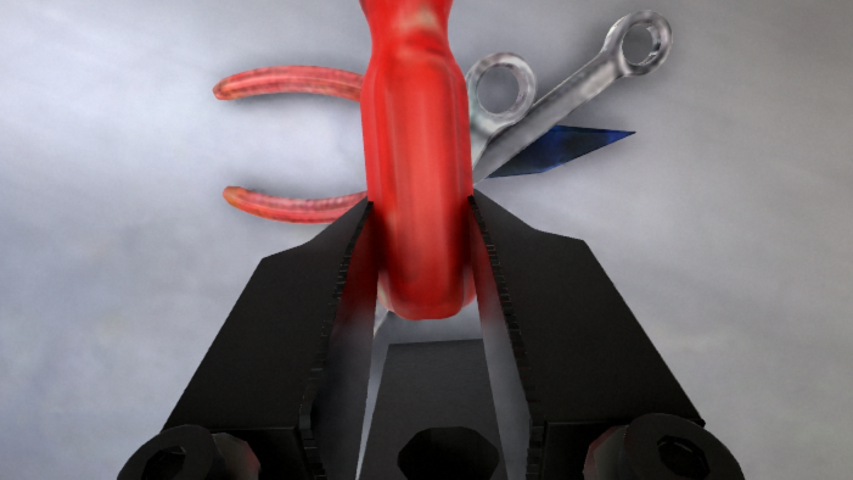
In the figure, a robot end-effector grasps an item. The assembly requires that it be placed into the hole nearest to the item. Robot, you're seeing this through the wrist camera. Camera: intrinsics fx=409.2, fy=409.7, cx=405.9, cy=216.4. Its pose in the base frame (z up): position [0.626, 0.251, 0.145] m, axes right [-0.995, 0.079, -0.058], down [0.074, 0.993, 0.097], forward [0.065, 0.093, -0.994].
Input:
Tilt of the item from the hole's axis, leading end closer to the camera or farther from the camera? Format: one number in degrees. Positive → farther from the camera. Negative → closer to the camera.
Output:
0
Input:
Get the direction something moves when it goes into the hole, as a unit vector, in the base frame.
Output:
[0.00, 1.00, 0.00]
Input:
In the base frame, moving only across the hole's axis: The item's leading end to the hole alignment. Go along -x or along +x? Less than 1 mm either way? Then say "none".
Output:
-x
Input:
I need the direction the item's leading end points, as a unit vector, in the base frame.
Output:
[0.01, 1.00, 0.00]
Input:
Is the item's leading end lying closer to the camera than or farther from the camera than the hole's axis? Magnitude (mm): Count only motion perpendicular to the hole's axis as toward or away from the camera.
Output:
Closer, 2.0 mm
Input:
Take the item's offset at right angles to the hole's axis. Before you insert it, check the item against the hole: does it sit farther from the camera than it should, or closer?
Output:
Closer
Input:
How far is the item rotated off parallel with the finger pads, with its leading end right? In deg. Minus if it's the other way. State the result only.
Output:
0
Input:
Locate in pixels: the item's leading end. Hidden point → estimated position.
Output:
(428, 311)
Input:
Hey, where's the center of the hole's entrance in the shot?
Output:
(447, 456)
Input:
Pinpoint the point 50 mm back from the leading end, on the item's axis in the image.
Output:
(411, 61)
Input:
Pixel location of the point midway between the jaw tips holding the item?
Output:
(422, 200)
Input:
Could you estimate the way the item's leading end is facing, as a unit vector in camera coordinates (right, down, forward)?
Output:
[0.07, 0.99, 0.10]
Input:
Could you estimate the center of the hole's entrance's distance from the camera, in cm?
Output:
10.4 cm
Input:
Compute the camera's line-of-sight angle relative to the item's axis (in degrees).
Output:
71°
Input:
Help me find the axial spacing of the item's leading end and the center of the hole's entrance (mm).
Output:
33.4 mm
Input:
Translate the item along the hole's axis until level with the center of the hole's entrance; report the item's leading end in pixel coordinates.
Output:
(440, 463)
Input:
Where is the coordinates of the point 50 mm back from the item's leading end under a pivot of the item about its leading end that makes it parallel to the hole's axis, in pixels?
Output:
(409, 62)
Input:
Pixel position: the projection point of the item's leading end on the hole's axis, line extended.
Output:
(436, 307)
